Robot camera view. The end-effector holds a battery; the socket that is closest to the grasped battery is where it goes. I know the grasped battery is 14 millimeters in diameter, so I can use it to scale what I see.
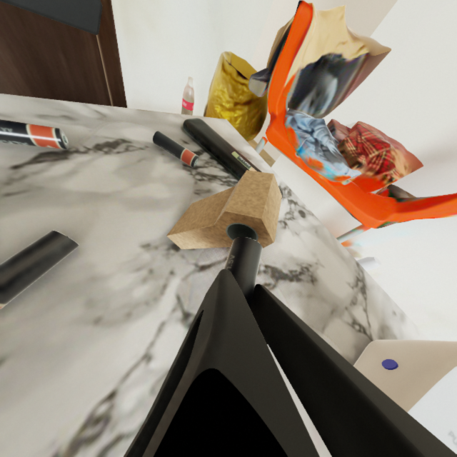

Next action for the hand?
Swing the battery's back end 7.7° towards the camera, pivoting on its leading end. Move the battery 4.3 mm left and 1.9 mm away from the camera. Then guide it straight in.
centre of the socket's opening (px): (241, 234)
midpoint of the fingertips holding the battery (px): (235, 288)
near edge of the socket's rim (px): (244, 225)
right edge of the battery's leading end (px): (262, 248)
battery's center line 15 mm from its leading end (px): (239, 275)
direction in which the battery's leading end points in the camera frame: [0.31, -0.81, 0.50]
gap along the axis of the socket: 5.6 mm
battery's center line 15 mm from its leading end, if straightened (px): (238, 273)
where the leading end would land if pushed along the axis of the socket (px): (250, 235)
